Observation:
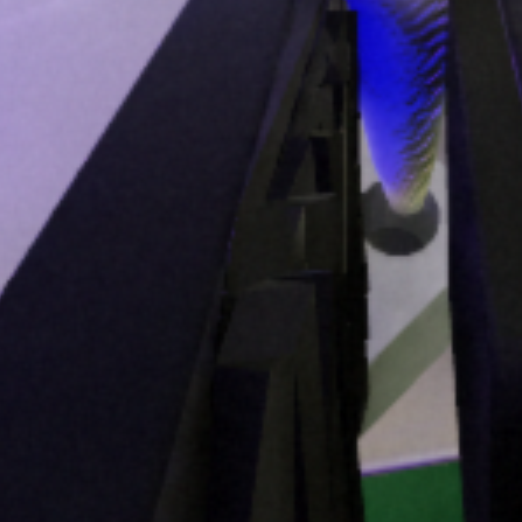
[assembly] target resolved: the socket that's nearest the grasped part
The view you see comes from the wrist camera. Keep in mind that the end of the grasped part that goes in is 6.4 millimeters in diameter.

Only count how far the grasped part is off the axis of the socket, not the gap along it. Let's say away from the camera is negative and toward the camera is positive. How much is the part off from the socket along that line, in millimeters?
+4.8 mm

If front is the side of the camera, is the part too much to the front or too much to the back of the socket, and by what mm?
Too much to the front, 4.8 mm.

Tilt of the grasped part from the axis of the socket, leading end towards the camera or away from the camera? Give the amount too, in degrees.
towards, 4.0°

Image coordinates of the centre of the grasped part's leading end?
(406, 201)

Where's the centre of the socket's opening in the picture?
(398, 215)

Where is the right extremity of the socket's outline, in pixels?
(440, 222)

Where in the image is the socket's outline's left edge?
(355, 209)

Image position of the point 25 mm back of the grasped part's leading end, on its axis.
(400, 51)

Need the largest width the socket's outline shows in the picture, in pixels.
85 px

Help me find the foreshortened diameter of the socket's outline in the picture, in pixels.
78 px

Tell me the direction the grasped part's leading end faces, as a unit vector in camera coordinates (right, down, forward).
[0.05, 0.54, 0.84]

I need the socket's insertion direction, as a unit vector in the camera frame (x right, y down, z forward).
[-0.02, 0.47, 0.88]

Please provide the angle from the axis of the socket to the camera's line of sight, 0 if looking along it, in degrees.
20.8°

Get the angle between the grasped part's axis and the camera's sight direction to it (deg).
26.0°

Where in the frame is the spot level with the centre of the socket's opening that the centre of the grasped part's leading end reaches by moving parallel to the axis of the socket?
(397, 259)
